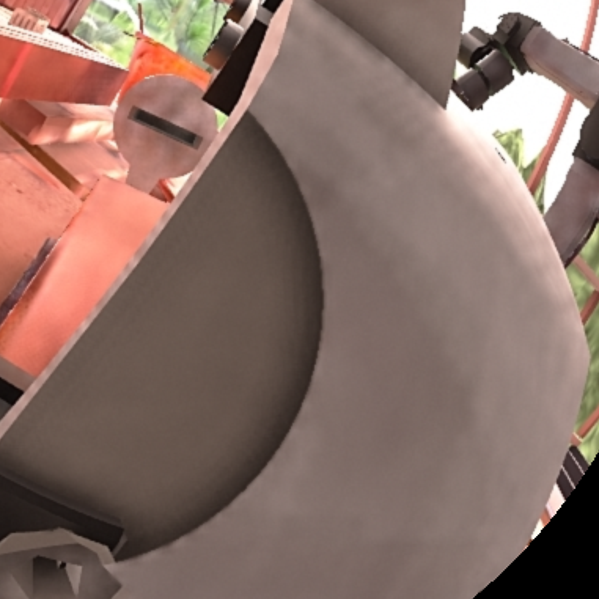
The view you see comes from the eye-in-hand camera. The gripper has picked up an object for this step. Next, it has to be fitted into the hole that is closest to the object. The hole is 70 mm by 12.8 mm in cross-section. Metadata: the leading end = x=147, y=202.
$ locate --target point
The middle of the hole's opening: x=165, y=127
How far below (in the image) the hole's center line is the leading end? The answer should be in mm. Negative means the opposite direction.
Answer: 23
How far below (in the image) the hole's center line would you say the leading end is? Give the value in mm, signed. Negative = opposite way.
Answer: 23
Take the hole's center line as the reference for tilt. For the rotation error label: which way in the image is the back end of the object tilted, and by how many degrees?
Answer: Left, 2.6°
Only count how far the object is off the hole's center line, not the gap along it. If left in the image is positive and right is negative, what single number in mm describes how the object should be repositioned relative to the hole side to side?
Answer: -10 mm
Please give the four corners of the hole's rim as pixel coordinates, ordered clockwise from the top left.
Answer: x=137, y=108, x=198, y=136, x=193, y=147, x=132, y=119
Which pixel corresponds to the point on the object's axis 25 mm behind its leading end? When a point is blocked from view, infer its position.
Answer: x=143, y=218
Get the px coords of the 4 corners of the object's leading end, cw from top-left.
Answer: x=102, y=172, x=198, y=217, x=190, y=231, x=96, y=186
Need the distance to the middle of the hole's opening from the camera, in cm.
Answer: 41.9 cm
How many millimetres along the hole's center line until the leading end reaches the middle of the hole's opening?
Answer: Unclear when looking along the axis: about 147 to 190 mm. A look from the side would settle it.
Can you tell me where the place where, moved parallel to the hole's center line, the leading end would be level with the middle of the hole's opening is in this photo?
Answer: x=154, y=149
